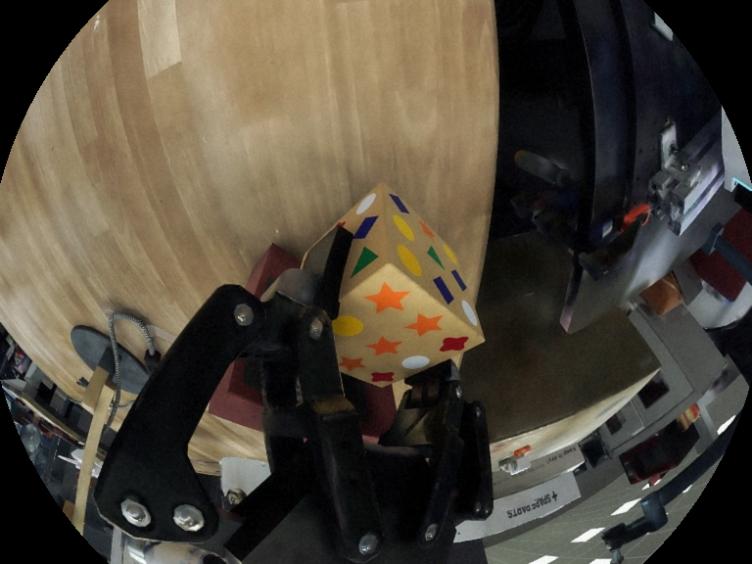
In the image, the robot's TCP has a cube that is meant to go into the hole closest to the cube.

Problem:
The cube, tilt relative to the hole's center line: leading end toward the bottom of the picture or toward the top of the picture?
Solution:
Up
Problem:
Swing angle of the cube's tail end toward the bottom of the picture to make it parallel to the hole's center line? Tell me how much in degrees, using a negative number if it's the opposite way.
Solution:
-4
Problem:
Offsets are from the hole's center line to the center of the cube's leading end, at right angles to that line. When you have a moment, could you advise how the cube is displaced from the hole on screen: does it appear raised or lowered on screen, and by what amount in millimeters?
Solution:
Raised, 3.1 mm
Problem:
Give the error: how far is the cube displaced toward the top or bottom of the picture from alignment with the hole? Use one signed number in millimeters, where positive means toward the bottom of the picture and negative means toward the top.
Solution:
-3.1 mm
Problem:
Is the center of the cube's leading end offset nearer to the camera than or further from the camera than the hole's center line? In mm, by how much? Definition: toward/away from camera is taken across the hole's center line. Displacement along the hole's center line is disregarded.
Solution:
Further, 4.1 mm
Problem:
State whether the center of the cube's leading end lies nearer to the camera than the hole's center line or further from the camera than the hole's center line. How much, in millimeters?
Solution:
Further, 4.1 mm
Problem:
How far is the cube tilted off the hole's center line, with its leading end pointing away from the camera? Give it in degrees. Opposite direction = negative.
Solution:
+7
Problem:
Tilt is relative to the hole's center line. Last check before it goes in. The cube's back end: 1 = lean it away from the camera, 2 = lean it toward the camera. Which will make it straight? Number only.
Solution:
1
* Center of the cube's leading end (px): (340, 320)
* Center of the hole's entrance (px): (315, 348)
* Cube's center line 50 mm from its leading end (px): (421, 264)
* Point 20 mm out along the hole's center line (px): (339, 329)
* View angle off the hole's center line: 49°
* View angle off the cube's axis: 51°
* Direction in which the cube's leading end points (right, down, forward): [-0.71, 0.51, 0.48]
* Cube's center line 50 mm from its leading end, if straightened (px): (418, 255)
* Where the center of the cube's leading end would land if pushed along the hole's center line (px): (315, 341)
